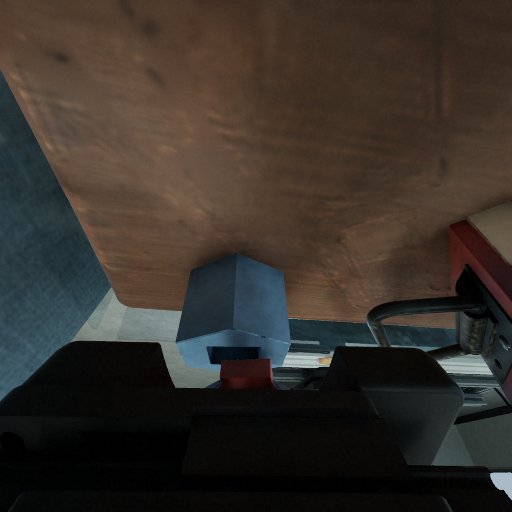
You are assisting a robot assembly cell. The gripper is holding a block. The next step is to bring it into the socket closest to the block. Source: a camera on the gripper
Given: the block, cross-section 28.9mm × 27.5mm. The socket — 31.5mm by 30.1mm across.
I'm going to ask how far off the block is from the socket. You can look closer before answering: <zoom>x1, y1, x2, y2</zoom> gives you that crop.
<zoom>180, 270, 330, 420</zoom>
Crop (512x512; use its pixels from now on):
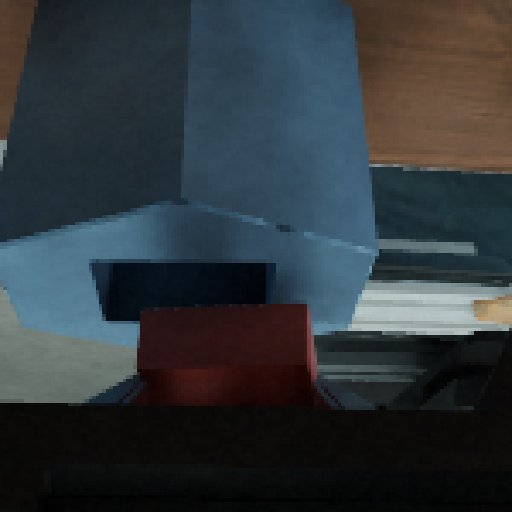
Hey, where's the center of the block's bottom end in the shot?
(233, 334)
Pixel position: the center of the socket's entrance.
(185, 294)
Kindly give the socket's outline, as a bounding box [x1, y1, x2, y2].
[88, 260, 277, 323]
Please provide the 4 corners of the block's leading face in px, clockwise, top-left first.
(140, 307), (307, 300), (317, 358), (169, 363)
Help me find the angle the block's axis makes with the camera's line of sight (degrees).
70
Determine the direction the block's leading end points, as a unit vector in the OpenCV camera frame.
[0.01, -0.71, 0.71]
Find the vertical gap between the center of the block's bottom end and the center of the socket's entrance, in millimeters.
4.9
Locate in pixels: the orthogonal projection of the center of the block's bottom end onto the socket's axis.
(183, 322)
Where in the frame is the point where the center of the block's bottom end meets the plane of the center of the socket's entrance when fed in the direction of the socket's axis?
(234, 306)
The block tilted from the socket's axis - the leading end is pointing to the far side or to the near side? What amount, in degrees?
3 degrees to the far side
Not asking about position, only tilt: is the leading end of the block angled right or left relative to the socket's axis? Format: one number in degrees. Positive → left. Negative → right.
-1
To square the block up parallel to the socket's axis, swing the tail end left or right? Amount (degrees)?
1 degree right
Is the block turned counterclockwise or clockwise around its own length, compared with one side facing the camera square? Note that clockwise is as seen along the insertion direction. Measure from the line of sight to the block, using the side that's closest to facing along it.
counterclockwise
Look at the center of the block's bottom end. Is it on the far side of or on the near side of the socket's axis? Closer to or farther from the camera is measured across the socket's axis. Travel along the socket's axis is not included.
far side
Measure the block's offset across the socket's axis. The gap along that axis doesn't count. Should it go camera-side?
Yes.
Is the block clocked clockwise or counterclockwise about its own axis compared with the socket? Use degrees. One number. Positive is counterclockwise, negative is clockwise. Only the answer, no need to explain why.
9
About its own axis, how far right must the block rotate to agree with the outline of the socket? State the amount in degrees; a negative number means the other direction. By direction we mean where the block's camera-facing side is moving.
9
